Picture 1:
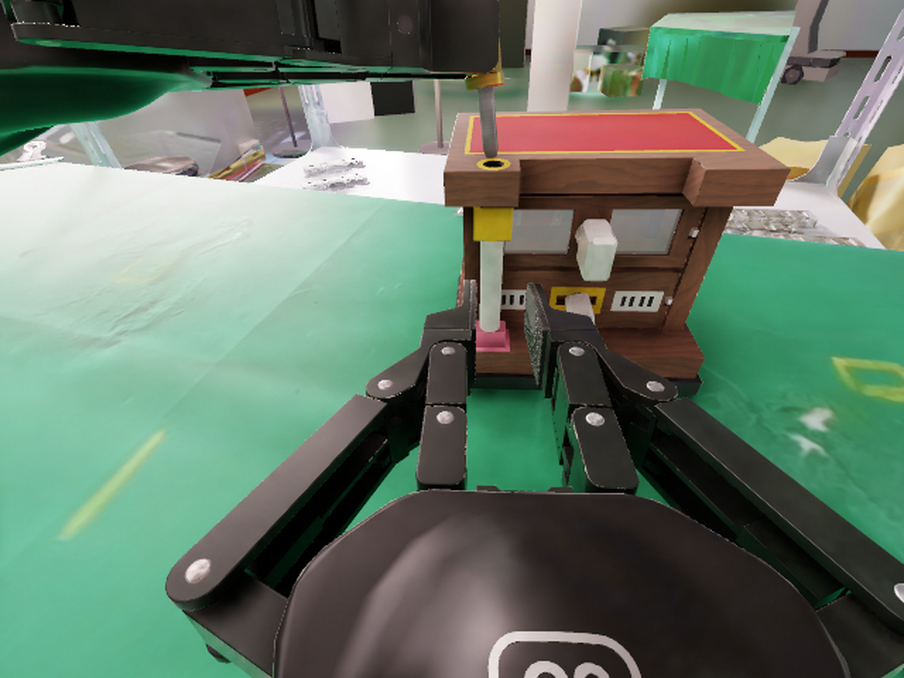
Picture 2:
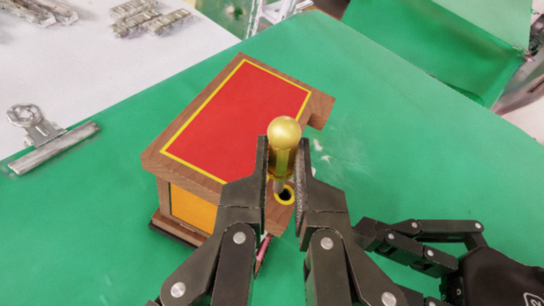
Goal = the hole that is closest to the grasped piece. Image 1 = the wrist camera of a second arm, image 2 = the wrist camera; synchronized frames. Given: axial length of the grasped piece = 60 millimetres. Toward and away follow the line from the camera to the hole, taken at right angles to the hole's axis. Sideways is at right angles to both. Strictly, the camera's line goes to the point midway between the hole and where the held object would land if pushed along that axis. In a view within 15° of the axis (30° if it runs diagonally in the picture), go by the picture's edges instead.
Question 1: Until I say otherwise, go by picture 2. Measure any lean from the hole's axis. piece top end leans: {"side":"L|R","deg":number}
{"side":"L","deg":11}

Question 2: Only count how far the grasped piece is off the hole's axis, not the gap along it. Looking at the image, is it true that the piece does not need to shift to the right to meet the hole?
No

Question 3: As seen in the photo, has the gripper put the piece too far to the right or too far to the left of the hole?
It has put it too far to the left.

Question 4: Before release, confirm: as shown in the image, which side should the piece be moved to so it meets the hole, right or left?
Right

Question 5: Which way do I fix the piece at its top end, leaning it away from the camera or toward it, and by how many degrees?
Away from the camera, 9°

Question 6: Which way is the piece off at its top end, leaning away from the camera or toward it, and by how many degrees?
Toward the camera, 9°
